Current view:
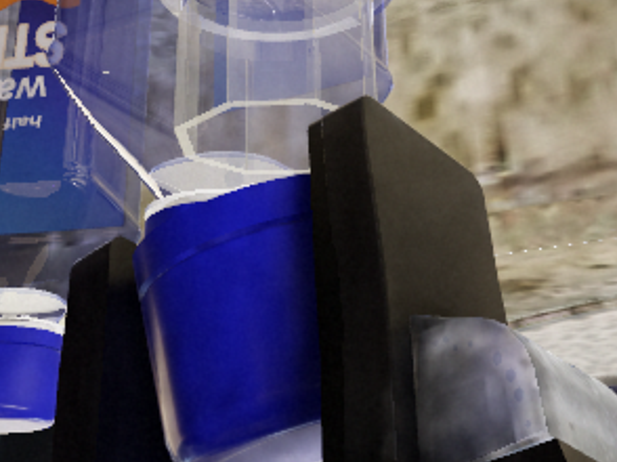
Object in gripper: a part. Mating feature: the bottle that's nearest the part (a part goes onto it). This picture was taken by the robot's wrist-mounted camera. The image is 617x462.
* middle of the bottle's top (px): (278, 139)
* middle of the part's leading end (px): (272, 231)
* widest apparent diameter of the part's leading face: 282 px
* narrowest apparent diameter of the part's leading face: 91 px
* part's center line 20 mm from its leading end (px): (316, 417)
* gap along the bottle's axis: 13 mm
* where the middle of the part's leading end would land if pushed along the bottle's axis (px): (271, 123)
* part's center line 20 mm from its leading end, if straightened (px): (273, 424)
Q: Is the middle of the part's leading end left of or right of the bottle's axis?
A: left
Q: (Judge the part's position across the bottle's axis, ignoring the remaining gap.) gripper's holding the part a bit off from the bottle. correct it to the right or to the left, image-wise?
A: to the right
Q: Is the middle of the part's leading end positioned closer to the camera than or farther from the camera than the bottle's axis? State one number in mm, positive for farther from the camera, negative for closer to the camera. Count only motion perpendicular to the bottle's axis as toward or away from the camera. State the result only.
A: -5
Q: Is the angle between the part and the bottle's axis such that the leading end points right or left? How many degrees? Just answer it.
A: left, 12.8°
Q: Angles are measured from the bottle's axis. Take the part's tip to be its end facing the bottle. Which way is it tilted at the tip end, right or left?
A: left
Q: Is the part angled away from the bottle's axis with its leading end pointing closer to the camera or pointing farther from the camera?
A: farther
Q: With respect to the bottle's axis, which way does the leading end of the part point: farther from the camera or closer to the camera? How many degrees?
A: farther, 1.9°
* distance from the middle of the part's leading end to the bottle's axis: 5 mm
